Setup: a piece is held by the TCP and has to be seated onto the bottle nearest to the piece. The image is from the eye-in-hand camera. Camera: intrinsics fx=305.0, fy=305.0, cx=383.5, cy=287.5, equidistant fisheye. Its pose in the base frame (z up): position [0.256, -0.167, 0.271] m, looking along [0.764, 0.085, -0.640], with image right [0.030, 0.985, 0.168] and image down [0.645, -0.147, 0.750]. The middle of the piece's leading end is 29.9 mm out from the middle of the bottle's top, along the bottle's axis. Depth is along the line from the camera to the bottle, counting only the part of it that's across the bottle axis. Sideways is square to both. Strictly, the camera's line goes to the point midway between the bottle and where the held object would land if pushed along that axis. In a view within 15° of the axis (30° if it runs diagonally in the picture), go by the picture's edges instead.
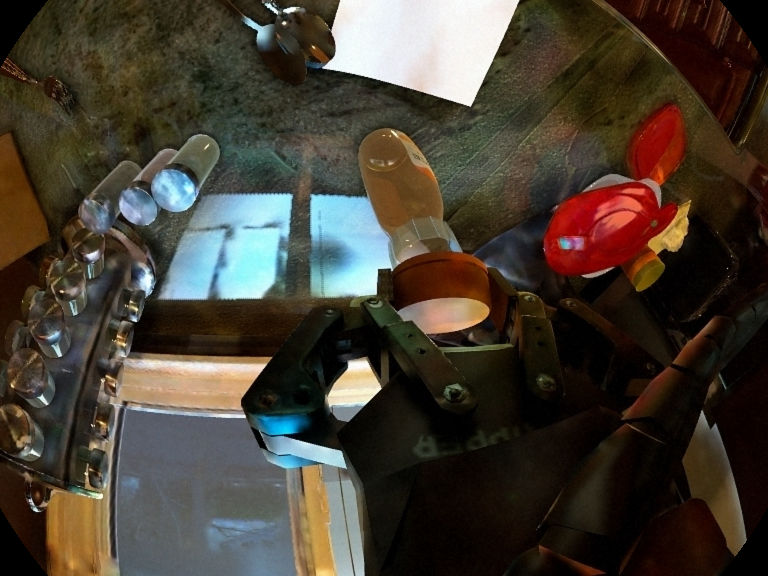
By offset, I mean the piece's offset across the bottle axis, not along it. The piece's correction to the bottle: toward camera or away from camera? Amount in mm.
Away from camera, 20 mm.

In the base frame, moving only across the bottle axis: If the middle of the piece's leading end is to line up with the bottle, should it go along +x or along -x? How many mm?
+x, 20 mm

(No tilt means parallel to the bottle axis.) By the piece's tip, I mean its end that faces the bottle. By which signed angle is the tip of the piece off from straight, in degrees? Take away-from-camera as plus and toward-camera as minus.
-9°

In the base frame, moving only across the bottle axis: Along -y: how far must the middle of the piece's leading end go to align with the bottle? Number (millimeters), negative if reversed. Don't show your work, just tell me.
-4

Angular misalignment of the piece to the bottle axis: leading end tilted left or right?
Right

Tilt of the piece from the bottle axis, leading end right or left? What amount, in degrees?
Right, 13°

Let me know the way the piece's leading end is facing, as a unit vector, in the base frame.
[-0.21, 0.16, -0.96]

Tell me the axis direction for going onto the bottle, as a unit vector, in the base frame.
[0.00, 0.00, -1.00]

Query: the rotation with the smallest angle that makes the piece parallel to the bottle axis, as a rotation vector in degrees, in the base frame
[-10, -12, 0]
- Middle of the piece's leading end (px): [438, 277]
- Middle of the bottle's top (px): [428, 263]
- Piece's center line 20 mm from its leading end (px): [441, 311]
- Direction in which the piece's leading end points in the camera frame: [-0.01, -0.88, 0.47]
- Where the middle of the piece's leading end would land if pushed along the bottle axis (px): [424, 241]
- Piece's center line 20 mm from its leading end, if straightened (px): [449, 306]
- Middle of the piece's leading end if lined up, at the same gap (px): [441, 298]
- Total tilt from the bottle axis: 16°
